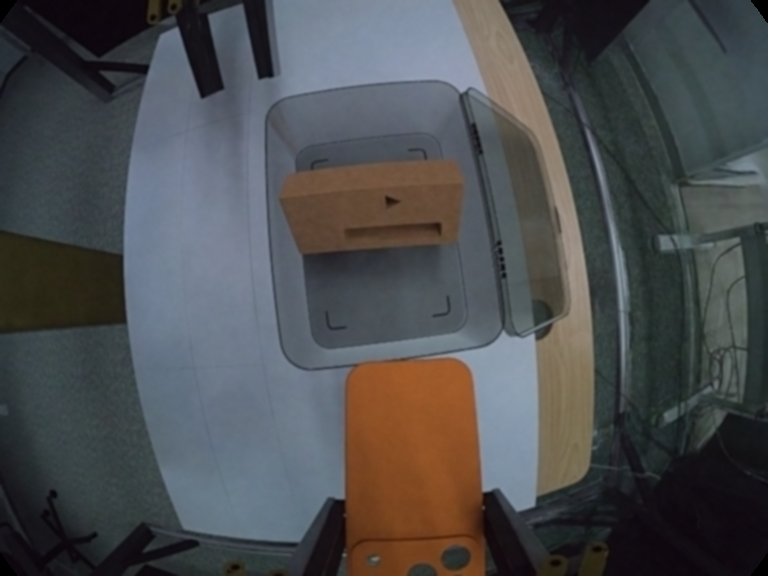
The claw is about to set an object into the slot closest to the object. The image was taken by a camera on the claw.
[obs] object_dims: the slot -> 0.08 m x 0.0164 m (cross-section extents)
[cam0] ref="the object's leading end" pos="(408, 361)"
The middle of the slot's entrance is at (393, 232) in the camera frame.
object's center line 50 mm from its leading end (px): (412, 444)
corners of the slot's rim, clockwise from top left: (343, 228), (442, 222), (441, 236), (346, 243)
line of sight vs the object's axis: 73°
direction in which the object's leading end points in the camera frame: [-0.02, -0.87, 0.50]
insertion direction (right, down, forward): [-0.02, -0.80, 0.60]
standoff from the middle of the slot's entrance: 114.9 mm
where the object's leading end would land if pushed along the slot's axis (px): (399, 229)
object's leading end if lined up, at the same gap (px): (400, 363)
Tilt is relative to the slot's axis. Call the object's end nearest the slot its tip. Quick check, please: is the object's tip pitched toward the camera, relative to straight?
Yes
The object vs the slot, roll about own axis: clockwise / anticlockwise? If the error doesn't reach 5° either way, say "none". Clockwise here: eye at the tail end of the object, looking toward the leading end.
none
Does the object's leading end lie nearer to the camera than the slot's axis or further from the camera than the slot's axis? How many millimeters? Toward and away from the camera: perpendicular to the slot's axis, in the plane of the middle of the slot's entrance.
nearer, 2.6 mm
